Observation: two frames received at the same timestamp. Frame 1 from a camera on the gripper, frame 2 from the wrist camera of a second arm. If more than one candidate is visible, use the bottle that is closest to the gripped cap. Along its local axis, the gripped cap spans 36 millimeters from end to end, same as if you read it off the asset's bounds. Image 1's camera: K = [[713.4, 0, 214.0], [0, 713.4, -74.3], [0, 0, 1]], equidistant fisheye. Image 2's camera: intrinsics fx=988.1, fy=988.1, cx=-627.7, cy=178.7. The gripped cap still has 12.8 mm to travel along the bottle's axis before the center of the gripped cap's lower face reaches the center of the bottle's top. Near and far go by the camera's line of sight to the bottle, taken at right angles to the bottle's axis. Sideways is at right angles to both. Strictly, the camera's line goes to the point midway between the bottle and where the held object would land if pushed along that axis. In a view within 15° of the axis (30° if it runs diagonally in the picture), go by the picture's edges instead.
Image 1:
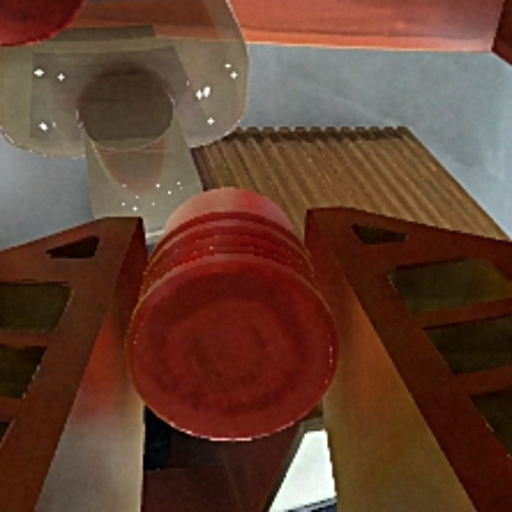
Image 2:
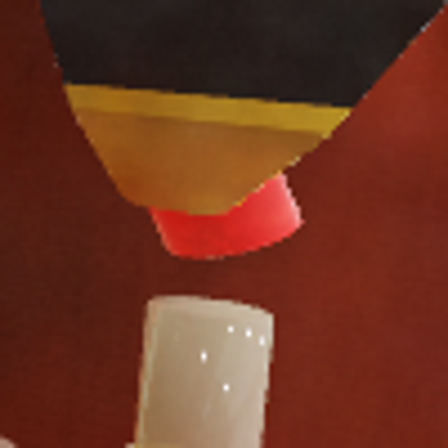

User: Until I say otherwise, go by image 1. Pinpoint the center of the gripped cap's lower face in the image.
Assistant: (228, 251)

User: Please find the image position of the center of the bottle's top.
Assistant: (147, 200)

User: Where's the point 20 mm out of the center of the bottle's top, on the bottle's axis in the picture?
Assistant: (167, 281)

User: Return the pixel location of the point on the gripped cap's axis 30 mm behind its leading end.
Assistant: (231, 335)

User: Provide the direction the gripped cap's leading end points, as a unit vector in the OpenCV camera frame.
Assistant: [0.01, 0.12, 0.99]

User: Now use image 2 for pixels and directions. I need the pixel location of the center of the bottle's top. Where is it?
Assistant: (208, 309)

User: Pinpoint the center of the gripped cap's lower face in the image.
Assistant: (232, 236)

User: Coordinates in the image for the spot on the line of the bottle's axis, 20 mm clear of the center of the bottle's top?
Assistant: (218, 205)

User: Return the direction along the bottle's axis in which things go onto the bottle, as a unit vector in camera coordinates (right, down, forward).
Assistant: [0.02, 0.99, 0.14]

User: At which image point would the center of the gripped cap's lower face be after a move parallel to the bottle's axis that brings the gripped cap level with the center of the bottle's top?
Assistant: (226, 300)

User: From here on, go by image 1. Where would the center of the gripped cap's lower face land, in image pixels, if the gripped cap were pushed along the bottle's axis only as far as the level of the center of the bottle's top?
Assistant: (210, 203)

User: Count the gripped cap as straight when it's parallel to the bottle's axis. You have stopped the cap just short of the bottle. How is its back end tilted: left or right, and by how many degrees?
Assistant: Left, 7.4°

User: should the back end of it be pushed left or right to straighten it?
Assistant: right

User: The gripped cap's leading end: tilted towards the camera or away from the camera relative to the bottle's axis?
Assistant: Away

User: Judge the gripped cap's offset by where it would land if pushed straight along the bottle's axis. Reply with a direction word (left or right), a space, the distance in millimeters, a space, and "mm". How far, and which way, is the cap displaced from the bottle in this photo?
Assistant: right 10 mm

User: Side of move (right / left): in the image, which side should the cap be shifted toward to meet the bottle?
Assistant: Left

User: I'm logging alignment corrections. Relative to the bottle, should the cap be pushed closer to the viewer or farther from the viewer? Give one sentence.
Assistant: It should be pushed closer to the viewer.
